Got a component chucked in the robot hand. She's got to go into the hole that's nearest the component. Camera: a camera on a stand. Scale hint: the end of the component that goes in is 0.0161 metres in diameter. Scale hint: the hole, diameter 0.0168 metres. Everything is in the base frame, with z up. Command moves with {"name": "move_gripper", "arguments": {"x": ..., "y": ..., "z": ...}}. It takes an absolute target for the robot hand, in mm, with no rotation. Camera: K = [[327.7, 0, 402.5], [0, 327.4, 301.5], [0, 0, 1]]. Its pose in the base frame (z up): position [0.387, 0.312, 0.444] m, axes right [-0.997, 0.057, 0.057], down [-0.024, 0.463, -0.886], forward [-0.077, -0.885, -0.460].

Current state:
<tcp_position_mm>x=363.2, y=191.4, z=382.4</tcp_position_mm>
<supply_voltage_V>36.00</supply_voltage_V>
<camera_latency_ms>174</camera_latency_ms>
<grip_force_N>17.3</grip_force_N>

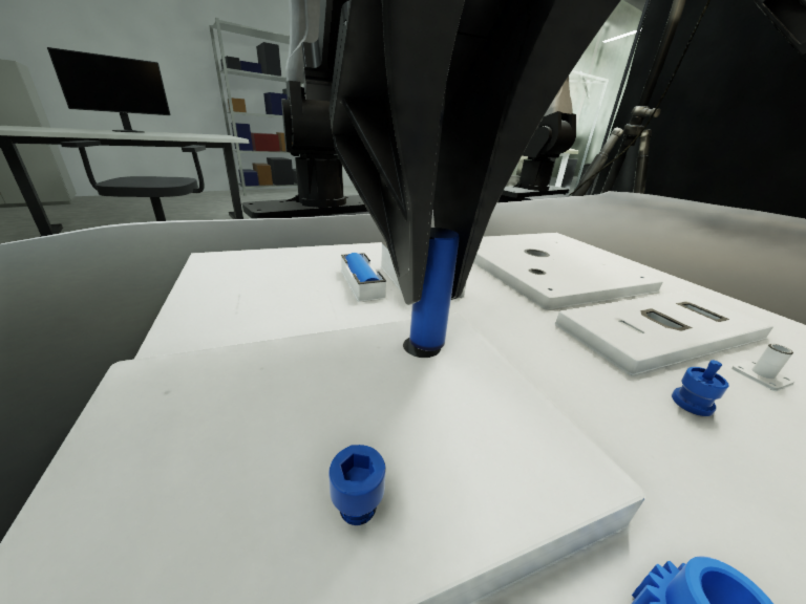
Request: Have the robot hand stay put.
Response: {"name": "move_gripper", "arguments": {"x": 363.2, "y": 191.4, "z": 382.4}}
